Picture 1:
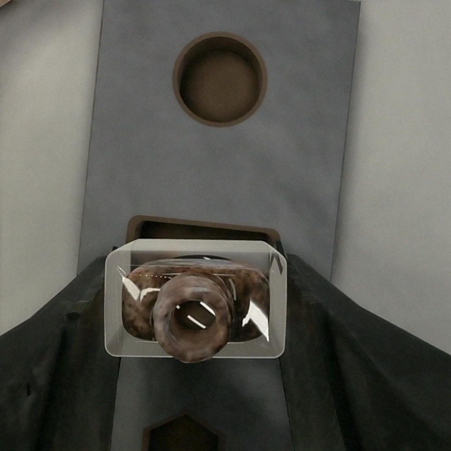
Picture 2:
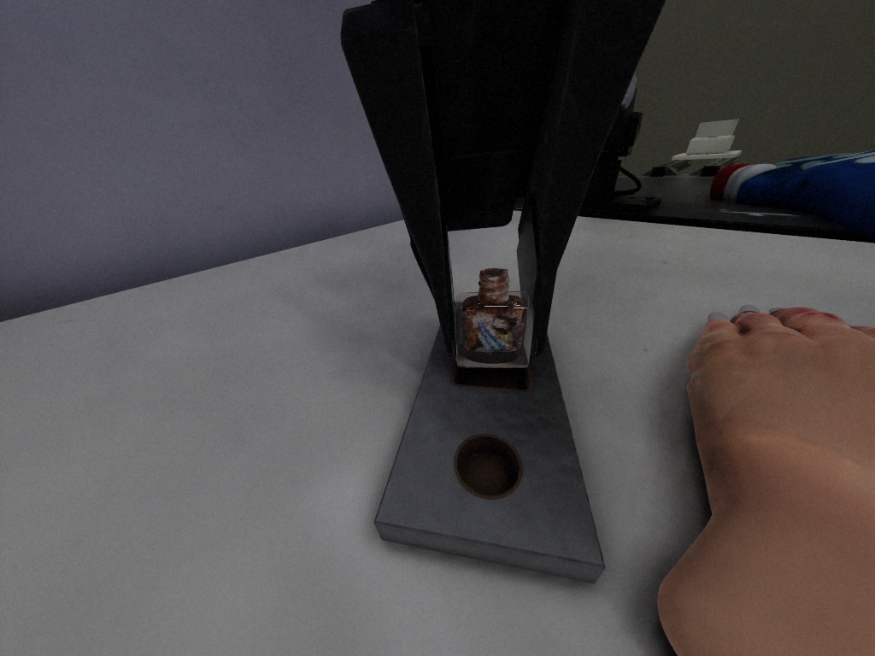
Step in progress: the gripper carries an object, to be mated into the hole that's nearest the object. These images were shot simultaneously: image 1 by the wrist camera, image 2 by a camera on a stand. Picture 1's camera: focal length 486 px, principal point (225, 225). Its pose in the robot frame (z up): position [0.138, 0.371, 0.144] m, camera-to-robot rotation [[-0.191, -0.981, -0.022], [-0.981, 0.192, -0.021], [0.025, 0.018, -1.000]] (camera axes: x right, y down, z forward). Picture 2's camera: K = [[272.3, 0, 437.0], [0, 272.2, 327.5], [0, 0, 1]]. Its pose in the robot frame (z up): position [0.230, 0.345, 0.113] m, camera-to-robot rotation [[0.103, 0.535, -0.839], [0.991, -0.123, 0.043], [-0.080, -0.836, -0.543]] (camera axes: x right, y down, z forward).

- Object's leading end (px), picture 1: (200, 279)
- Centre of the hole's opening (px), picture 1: (200, 268)
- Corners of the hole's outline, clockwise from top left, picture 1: (135, 219), (273, 233), (265, 317), (127, 304)
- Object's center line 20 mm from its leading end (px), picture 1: (197, 294)
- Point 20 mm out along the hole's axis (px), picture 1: (198, 278)
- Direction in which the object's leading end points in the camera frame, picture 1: [-0.02, -0.05, 1.00]
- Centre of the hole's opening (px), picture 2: (491, 371)
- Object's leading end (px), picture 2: (491, 356)
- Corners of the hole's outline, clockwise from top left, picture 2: (458, 355), (526, 359), (530, 390), (453, 384)
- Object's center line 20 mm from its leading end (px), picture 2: (492, 323)
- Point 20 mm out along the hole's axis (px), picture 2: (492, 340)
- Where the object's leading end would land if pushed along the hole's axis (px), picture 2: (490, 369)
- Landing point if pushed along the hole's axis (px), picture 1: (201, 275)

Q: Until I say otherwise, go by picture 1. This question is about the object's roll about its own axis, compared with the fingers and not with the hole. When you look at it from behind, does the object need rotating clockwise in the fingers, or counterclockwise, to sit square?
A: counterclockwise

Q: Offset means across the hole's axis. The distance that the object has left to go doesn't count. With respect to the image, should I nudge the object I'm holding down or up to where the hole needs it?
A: up

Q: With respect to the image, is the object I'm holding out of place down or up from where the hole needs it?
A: down

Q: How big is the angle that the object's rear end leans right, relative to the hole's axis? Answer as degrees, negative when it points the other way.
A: 0

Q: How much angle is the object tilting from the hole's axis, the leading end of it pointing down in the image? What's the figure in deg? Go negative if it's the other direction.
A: -2

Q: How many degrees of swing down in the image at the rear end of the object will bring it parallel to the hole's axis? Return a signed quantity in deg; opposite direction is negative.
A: -2

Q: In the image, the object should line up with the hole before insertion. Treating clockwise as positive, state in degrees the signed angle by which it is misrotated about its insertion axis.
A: -5°

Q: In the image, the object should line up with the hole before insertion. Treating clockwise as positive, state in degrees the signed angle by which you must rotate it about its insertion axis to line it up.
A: +5°

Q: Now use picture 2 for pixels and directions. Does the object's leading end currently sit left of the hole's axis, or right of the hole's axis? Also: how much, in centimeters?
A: 0.03 cm left
